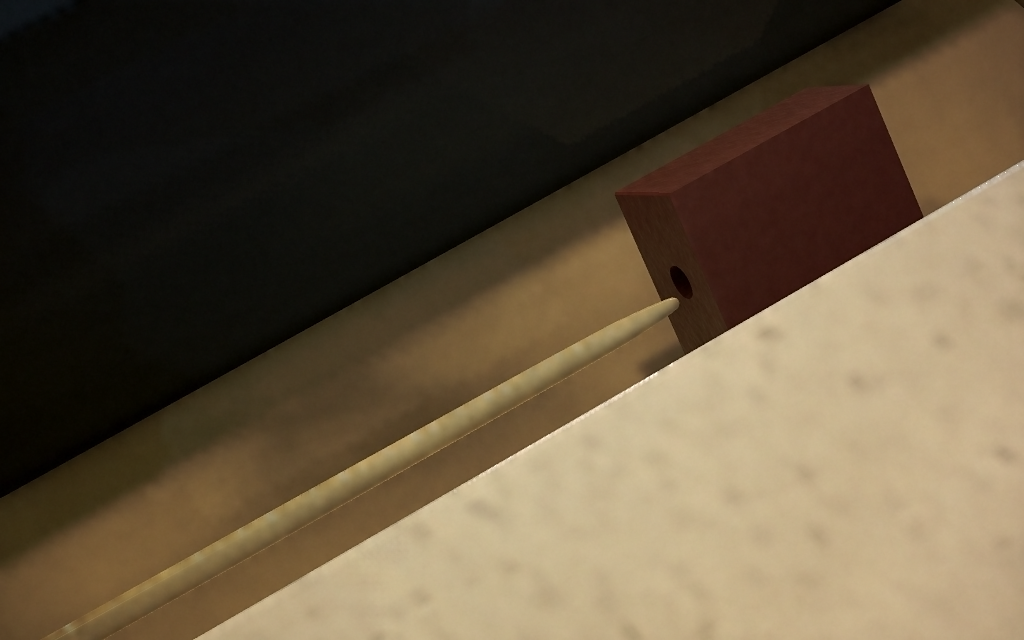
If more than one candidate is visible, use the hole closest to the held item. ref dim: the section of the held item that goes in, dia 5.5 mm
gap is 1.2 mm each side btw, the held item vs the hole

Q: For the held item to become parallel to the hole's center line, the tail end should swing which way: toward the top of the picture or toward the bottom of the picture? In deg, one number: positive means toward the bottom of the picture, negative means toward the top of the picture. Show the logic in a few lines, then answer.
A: Leading end at (677, 301)
50 mm back along its center line: (480, 411)
If it were straight, that would be at (481, 412)
The difference has a component of 1.5 px toward the top of the picture
At about 4.89 px/mm, that's 1.5 / 4.89 = 0.3 mm
Its tail end leans asin(0.3 / 50) = 0° that way
So: 0

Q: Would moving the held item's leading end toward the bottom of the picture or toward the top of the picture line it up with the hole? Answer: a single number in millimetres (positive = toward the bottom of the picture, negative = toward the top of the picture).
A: -3.1

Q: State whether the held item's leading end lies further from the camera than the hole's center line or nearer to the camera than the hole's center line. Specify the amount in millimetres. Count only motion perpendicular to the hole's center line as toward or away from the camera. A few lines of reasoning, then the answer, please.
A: Leading end at (677, 301), hole at (681, 282)
Gap along the axis ≈ 4.5 mm
Pushed straight in, it lands at (694, 291)
Its miss has a component of 6.9 px nearer to the camera
Scale that way ≈ 1.85 px/mm
Offset = 6.9 / 1.85 = 3.7 mm
So: 3.7 mm nearer
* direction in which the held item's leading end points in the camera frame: [0.83, -0.45, 0.34]
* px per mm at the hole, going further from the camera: 1.8
